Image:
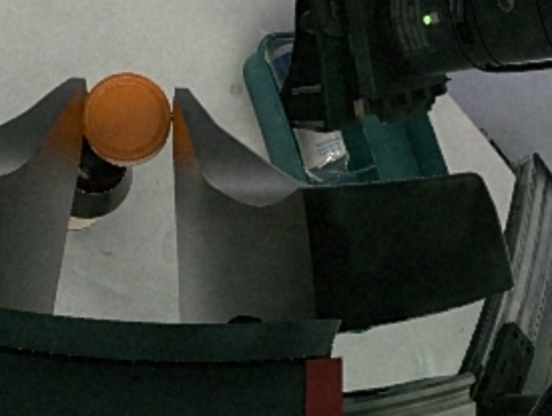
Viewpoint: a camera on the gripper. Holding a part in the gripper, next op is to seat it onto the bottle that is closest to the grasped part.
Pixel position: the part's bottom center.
(127, 124)

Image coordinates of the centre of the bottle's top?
(101, 149)

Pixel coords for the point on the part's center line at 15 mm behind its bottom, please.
(126, 116)

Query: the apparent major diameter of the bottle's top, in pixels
61 px

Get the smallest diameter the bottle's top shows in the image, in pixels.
56 px

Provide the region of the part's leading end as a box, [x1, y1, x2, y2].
[85, 82, 170, 166]

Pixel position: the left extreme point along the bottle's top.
(71, 147)

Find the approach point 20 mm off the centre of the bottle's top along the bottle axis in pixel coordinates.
(113, 134)

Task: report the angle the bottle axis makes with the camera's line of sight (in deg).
20 deg

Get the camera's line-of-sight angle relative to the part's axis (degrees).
9 deg

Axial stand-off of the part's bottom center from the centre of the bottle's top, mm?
29.0 mm

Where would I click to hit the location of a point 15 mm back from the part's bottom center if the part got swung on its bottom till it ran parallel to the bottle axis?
(140, 108)

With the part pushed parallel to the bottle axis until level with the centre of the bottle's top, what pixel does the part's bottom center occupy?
(108, 148)

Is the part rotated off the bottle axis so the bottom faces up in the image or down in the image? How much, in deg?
Up, 11 deg

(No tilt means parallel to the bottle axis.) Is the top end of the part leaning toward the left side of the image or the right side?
Left side

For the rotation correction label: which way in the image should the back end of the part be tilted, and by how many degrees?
Right, 17°

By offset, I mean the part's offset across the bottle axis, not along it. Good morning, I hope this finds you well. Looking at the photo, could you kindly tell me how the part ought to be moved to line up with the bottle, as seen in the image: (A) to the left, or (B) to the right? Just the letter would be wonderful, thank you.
A

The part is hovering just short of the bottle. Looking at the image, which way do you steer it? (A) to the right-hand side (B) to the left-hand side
B
